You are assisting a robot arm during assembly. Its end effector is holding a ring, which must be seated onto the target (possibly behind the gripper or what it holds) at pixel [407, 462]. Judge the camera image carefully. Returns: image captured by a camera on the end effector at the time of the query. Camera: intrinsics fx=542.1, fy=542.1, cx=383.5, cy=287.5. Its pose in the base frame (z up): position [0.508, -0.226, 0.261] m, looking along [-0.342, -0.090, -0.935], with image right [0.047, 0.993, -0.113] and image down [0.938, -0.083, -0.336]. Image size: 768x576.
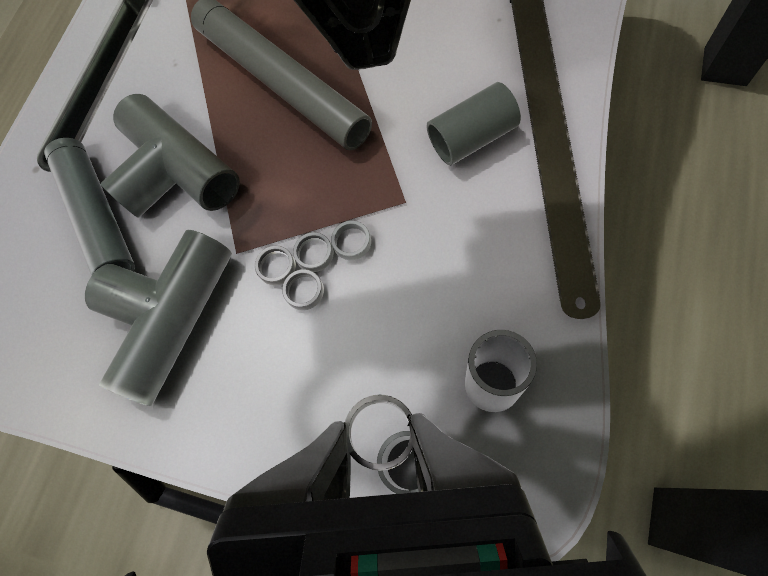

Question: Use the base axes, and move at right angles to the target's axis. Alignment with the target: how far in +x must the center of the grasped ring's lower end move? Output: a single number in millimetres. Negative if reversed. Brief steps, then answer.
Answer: Move right ≈ 7.5 mm, along [0.05, 1.00, 0.00]
Move down in the image ≈ 9.4 mm, along [1.00, -0.05, 0.00]
x: 7.5 × 0.05 + 9.4 × 1.0 = 9.8 mm
Final answer: 9.8

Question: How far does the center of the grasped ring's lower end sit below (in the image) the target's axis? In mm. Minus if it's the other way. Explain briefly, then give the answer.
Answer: Leading end at (380, 433), target at (407, 462)
Gap along the axis ≈ 32.0 mm
Pushed straight on, it lands at (389, 439)
Its miss has a component of 23.2 px up in the image
Scale that way ≈ 2.47 px/mm
Offset = 23.2 / 2.47 = 9.4 mm
Final answer: -9.4

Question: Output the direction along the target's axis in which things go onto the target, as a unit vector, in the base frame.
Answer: [0.00, 0.00, -1.00]

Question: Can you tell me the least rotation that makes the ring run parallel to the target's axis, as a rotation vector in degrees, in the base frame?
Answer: [4, 0, 0]

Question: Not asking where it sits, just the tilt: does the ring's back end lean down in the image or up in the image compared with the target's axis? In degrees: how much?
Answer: 0°

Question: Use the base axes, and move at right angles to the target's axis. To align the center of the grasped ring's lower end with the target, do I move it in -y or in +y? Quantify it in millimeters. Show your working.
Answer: Move right ≈ 7.5 mm, along [0.05, 1.00, 0.00]
Move down in the image ≈ 9.4 mm, along [1.00, -0.05, 0.00]
y: 7.5 × 1.0 + 9.4 × -0.05 = 7.0 mm
Final answer: +y, 7.0 mm

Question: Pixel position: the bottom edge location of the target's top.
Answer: (407, 496)

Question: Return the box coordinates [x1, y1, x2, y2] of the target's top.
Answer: [376, 430, 438, 496]

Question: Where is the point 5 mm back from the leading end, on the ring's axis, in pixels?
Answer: (379, 432)

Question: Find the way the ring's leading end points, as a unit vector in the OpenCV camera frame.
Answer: [0.04, 0.34, 0.94]

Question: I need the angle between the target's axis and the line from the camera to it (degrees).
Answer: 5°

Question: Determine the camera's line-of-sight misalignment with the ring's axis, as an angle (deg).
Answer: 6°

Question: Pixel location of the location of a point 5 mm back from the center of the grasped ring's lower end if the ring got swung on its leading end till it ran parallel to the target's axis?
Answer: (379, 432)

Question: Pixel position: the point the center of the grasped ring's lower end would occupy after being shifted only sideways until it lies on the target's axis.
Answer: (401, 459)
